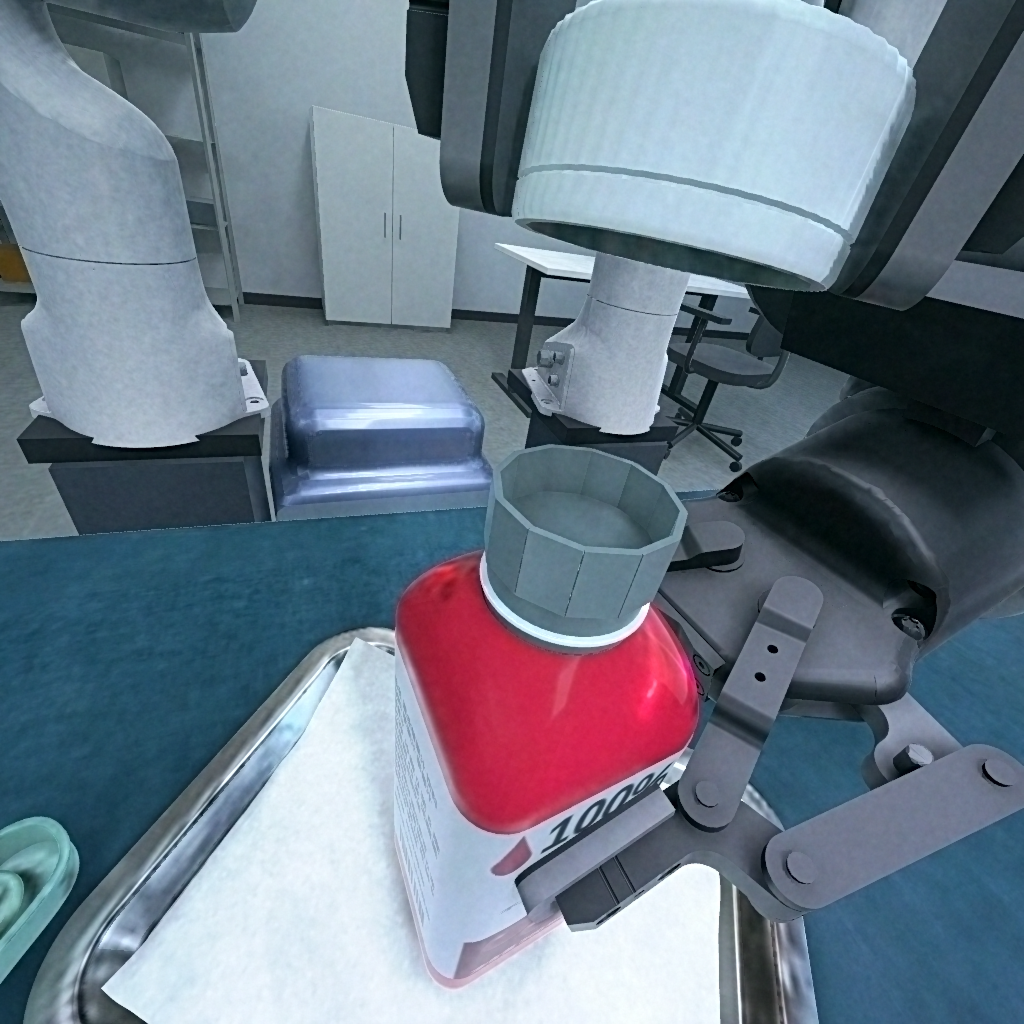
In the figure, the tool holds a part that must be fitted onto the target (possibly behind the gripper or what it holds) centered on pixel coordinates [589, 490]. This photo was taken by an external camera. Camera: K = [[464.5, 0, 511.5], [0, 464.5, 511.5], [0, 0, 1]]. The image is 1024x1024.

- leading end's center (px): [661, 256]
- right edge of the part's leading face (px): [822, 292]
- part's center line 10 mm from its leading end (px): [690, 165]
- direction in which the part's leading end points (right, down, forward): [-0.20, 0.87, 0.45]
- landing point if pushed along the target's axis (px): [590, 491]
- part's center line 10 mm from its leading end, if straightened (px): [689, 163]
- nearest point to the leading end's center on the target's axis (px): [660, 256]

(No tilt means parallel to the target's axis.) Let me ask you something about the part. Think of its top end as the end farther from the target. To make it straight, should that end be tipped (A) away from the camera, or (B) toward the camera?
B
